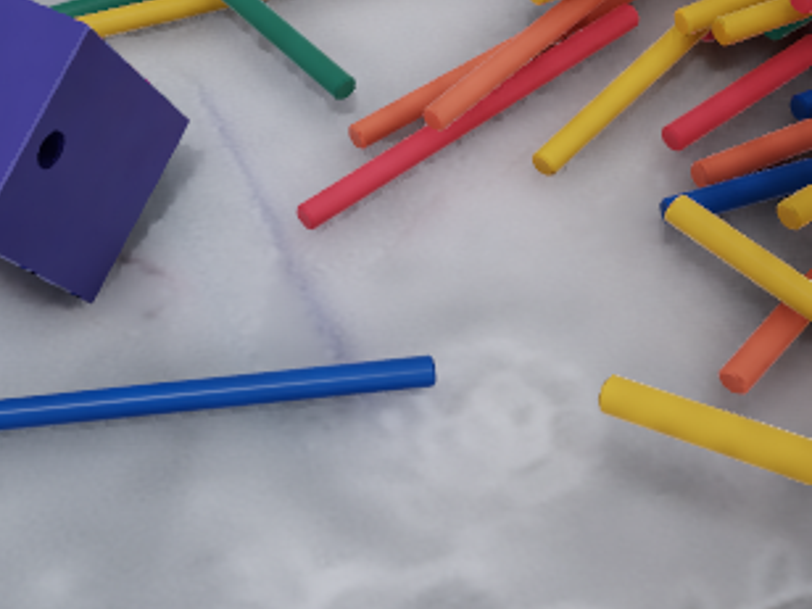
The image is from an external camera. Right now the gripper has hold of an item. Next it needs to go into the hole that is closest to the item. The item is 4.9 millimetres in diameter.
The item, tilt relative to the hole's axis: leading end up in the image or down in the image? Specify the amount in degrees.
7 degrees down
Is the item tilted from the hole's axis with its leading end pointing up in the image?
no
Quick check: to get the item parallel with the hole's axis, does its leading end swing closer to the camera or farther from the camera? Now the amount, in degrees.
12 degrees closer
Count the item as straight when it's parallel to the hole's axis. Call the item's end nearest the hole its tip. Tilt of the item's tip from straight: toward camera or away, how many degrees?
Away, 12°
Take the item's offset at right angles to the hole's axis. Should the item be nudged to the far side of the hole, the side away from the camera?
No
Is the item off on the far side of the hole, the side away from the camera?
Yes
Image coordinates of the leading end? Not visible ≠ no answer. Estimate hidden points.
[605, 393]
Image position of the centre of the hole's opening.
[51, 149]
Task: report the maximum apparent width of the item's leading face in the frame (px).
41
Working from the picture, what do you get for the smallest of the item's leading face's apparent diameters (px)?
15
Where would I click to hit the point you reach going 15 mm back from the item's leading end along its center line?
[731, 435]
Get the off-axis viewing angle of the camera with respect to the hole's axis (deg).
58
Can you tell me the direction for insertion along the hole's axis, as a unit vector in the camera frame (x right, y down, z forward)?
[-0.79, -0.38, 0.47]
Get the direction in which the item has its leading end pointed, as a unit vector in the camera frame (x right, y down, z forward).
[-0.74, -0.23, 0.64]
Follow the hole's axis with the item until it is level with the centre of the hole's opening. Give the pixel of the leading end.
[63, 135]
